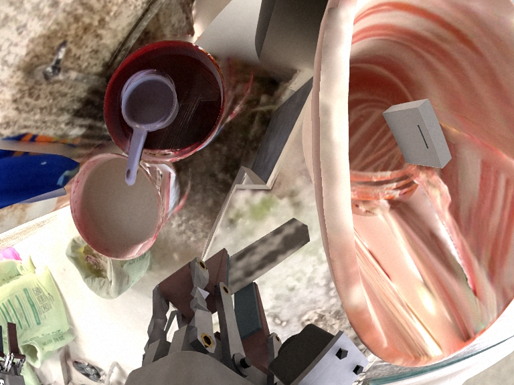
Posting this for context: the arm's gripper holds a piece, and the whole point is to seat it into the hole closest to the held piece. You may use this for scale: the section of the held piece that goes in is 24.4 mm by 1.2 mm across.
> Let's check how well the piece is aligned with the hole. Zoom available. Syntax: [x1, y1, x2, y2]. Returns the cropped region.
[190, 50, 470, 330]
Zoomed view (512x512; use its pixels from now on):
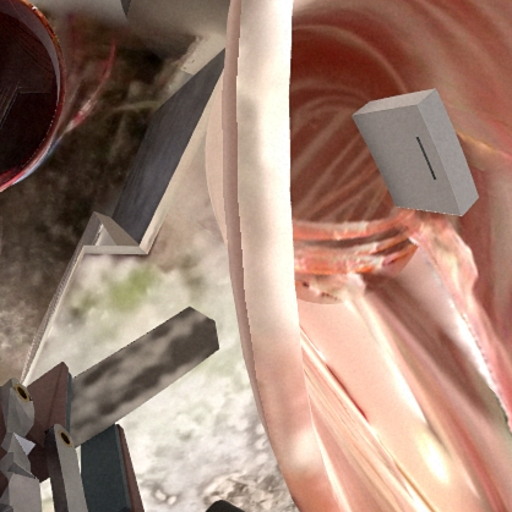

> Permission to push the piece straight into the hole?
No. Tilt the piece's rear end 4 degrees toward the camera, pivoting on its leading end. Move the piece 6 mm down in the image and 2 mm away from the camera. Then slide it straight in.

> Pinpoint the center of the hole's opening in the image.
(426, 158)

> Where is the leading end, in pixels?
(214, 321)

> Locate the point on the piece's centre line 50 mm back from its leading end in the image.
(118, 386)

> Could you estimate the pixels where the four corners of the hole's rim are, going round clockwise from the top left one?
(415, 136), (418, 136), (436, 180), (434, 180)

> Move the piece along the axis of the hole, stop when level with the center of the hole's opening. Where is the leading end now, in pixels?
(421, 148)
